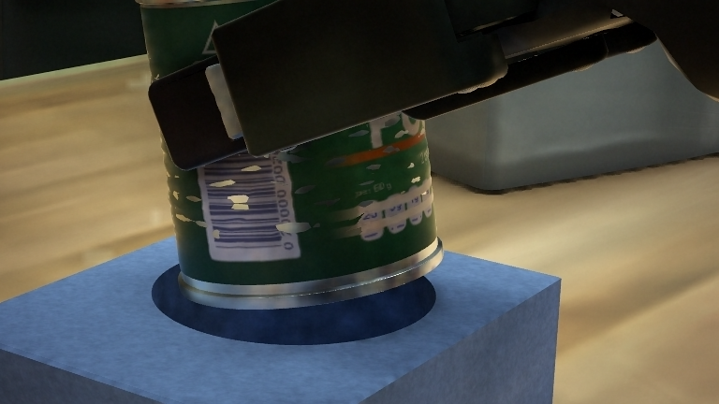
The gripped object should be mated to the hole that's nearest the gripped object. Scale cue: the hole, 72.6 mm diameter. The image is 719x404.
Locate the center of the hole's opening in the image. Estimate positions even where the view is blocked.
(294, 290)
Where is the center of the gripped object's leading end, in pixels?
(311, 269)
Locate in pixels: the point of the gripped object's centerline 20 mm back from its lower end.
(301, 193)
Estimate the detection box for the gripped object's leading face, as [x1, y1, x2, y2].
[179, 235, 443, 309]
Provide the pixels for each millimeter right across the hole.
3.9
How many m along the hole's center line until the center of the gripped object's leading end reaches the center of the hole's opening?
0.0065 m
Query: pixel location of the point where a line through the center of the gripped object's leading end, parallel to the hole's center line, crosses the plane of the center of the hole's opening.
(311, 293)
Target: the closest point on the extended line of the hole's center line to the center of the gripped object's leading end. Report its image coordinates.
(294, 266)
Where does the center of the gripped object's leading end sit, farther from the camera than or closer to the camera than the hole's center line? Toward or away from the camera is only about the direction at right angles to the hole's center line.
closer
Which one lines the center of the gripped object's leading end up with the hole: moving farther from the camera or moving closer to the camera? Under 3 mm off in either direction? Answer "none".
none
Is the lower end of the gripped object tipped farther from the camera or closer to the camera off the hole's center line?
closer
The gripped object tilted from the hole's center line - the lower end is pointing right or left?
right
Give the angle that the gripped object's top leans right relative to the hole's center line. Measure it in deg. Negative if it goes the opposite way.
-8
